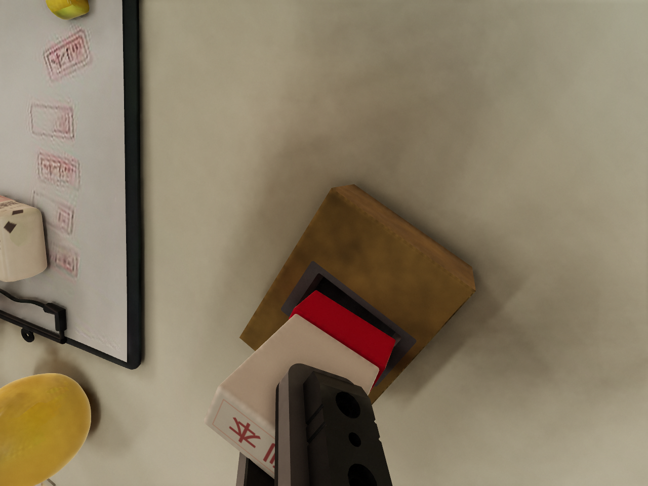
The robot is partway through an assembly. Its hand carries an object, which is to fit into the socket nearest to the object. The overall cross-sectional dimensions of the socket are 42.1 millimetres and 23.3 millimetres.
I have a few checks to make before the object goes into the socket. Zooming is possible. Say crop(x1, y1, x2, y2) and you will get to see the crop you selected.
crop(250, 220, 500, 470)
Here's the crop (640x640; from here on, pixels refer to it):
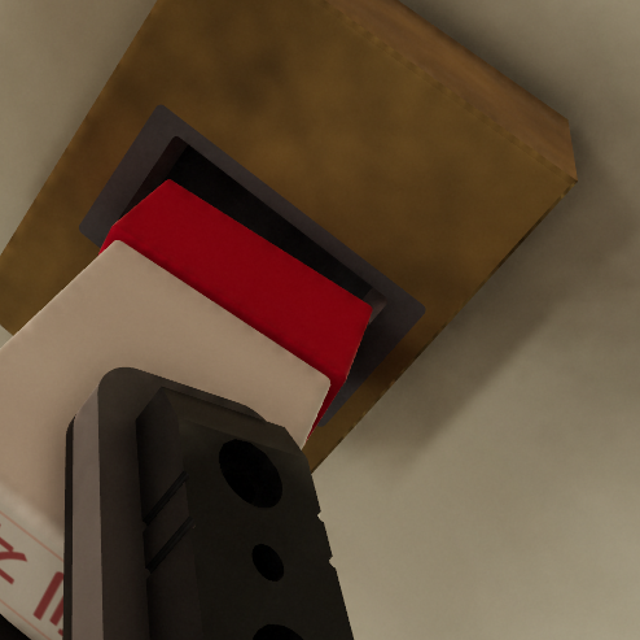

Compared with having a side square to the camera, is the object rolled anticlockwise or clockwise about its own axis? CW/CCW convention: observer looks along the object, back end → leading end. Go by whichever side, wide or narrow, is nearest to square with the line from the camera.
anticlockwise

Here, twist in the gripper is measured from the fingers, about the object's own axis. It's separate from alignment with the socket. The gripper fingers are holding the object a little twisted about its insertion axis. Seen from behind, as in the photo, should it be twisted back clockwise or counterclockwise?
Clockwise

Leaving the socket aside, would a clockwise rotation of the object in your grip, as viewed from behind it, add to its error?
No

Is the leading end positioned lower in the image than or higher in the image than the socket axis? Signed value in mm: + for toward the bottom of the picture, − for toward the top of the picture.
0.5

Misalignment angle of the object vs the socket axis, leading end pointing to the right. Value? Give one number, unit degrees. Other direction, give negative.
1

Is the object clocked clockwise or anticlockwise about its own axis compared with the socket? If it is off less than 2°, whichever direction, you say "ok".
anticlockwise
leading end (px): (243, 284)
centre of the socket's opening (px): (240, 266)
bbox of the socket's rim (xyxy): [107, 134, 390, 397]
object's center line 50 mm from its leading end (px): (99, 486)
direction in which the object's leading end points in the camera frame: [0.36, -0.20, 0.91]
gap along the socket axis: 4.8 mm
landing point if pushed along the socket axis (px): (252, 271)
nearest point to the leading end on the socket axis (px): (232, 278)
